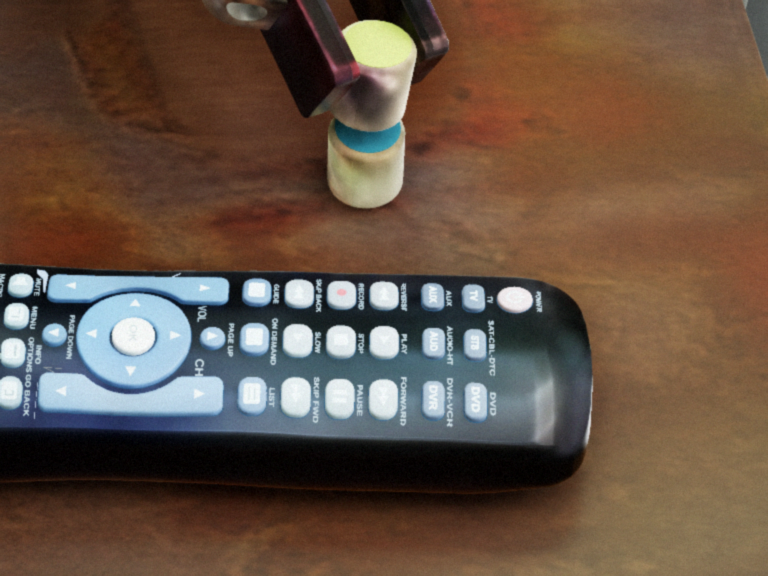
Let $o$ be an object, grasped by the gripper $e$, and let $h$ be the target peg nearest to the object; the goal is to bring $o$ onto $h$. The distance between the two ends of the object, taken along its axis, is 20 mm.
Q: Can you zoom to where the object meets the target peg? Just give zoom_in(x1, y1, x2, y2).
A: zoom_in(260, 20, 430, 190)
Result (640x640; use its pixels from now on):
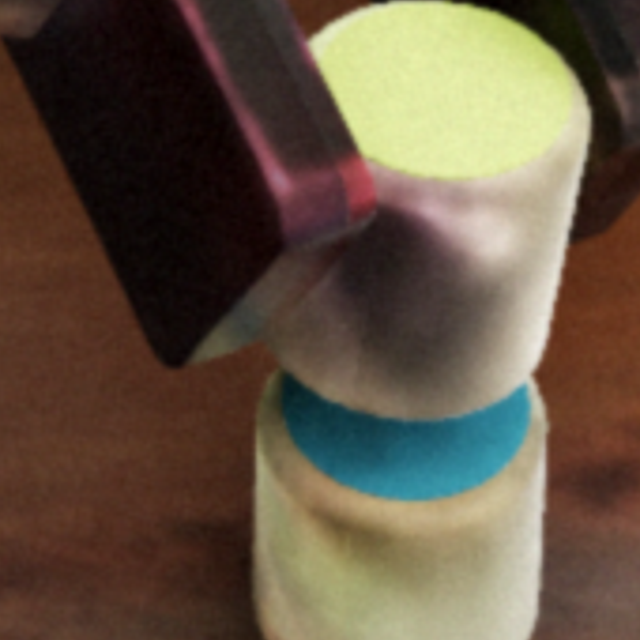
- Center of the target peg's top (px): (402, 413)
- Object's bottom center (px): (396, 324)
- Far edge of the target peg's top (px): (405, 303)
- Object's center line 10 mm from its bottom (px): (420, 205)
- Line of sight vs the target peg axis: 41°
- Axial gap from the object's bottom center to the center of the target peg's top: 6.6 mm
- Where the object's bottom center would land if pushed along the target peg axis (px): (394, 393)
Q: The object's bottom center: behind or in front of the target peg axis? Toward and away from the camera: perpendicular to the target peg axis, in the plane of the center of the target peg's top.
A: Behind
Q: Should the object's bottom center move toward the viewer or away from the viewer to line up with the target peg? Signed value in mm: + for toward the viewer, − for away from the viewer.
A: 1.6
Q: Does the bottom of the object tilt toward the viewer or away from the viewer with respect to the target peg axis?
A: Toward
